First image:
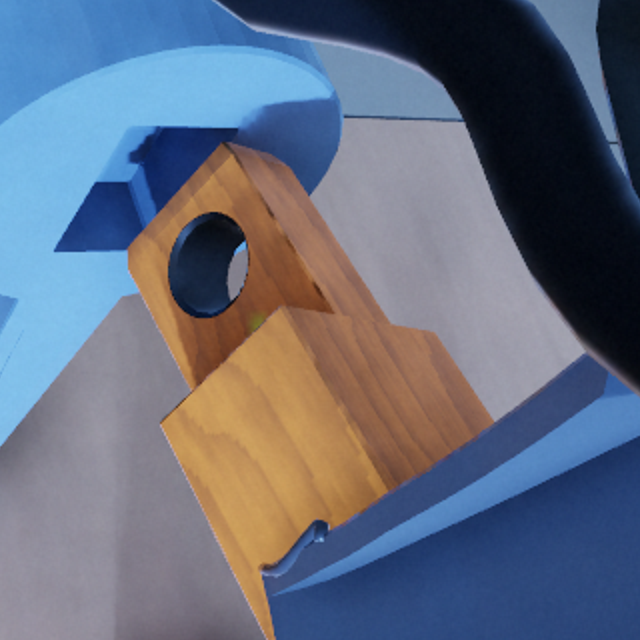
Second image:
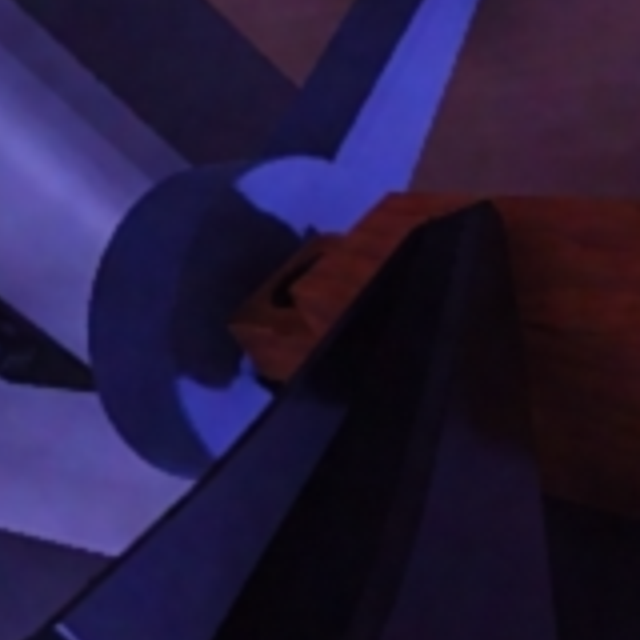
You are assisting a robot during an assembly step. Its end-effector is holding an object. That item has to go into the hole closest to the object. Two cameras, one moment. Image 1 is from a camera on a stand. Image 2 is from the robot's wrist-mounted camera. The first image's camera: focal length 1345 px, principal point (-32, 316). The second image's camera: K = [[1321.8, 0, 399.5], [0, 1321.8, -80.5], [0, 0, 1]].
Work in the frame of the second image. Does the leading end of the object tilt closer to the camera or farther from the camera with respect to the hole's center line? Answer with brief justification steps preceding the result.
If it were straight, the object would be seen about 39° from end-on
It's seen about 32° from end-on
Its back end leans 39 - 32 = 7° closer to the camera, so its leading end points farther from the camera
=> Farther

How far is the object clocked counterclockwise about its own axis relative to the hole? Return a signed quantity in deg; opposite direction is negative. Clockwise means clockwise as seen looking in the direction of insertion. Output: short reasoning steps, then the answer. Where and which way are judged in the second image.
Across its leading end, its midline runs from (237, 346) to (327, 258)
Matched to the hole, that would run from (250, 360) to (316, 244)
So it's rolled about 18° clockwise
=> -18

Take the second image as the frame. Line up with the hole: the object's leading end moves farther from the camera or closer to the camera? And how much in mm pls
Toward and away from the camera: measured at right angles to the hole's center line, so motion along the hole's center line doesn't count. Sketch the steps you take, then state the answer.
The second image: leading end at (284, 301), hole at (305, 319)
The first image: leading end at (196, 201), hole at (142, 192)
Let g be the gap along the axis, d the offset away from the second image's camera, and s the offset downward in the second image
s ≈ -2.5 mm
In the second image it looks -3.3 mm out along the axis: 0.64 g + 0.77 d + 0.01 s = -3.3
In the first image it looks 3.1 mm out along the axis: 0.85 g - 0.04 d - 0.52 s = 3.1
Solving: g = 1.8 mm, d = -5.8 mm
=> Farther, 5.8 mm

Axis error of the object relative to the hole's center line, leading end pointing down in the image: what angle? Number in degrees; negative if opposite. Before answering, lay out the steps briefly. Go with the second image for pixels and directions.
Leading end at (284, 301)
50 mm back along its center line: (507, 336)
If it were straight, that would be at (545, 302)
The difference has a component of 34.1 px down in the image
At about 8.77 px/mm, that's 34.1 / 8.77 = 3.9 mm
Its back end leans asin(3.9 / 50) = 4° that way, so its leading end points up in the image
=> -4

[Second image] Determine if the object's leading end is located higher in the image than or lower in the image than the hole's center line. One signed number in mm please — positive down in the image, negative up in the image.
-2.5
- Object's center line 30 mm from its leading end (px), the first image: (315, 405)
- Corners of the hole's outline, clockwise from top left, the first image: (129, 125), (241, 127), (153, 250), (52, 252)
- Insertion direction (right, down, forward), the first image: [-0.22, -0.85, 0.48]
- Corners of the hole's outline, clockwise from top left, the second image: (309, 223), (367, 274), (302, 418), (238, 368)
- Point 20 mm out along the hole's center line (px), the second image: (397, 320)
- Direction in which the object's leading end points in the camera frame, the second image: [-0.59, 0.15, 0.79]
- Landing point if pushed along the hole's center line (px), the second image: (276, 301)
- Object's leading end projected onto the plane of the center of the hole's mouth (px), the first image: (192, 188)

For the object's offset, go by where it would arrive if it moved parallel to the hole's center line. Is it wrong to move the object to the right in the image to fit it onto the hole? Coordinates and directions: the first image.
Yes
